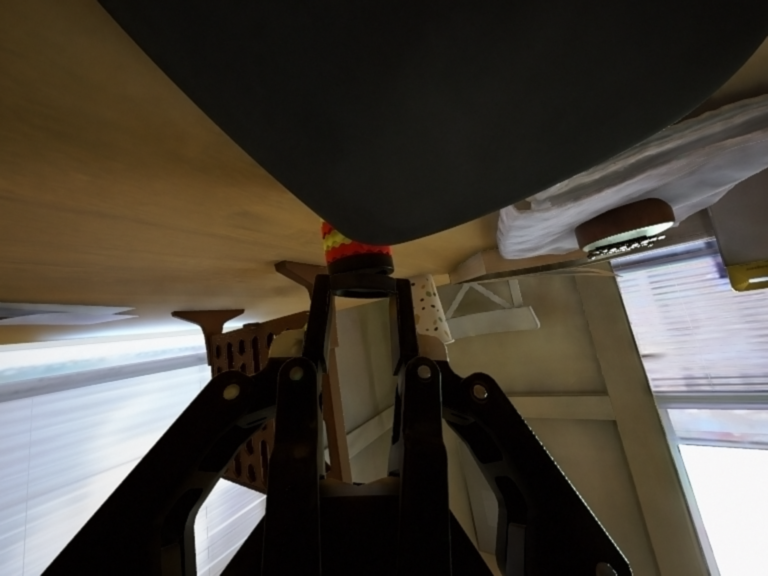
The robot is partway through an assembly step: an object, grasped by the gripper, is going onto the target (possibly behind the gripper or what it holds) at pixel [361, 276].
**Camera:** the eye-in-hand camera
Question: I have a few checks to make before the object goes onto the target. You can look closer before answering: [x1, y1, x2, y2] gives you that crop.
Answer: [290, 180, 450, 340]
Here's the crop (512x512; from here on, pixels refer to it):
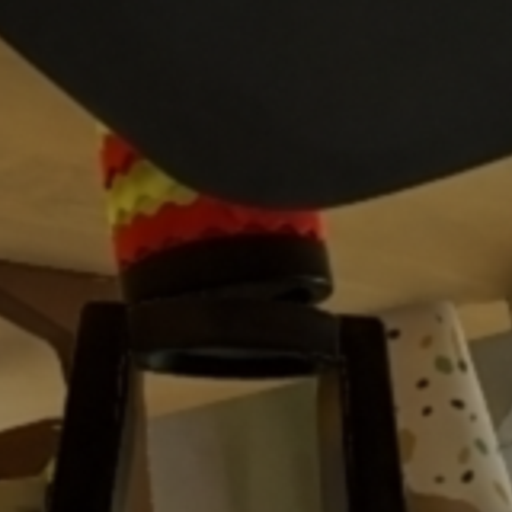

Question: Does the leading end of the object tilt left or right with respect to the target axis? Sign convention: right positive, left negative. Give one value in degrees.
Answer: +11

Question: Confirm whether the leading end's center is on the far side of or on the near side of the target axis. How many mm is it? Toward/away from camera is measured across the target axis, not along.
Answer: Unclear from this view: probably between 11.0 mm to the near side and 1.0 mm to the near side. I'd look again from closer, or from another side.
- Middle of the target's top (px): (230,309)
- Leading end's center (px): (233,321)
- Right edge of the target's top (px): (335,293)
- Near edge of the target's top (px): (226,283)
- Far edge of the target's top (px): (233,328)
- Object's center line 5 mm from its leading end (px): (232,355)
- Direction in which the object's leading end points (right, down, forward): [0.02, -0.98, 0.17]
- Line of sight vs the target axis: 78°
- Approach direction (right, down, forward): [-0.16, -0.97, 0.16]
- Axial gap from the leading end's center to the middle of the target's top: 3.4 mm
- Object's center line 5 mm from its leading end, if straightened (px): (238,355)
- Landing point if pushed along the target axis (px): (229,297)
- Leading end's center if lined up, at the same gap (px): (233,330)
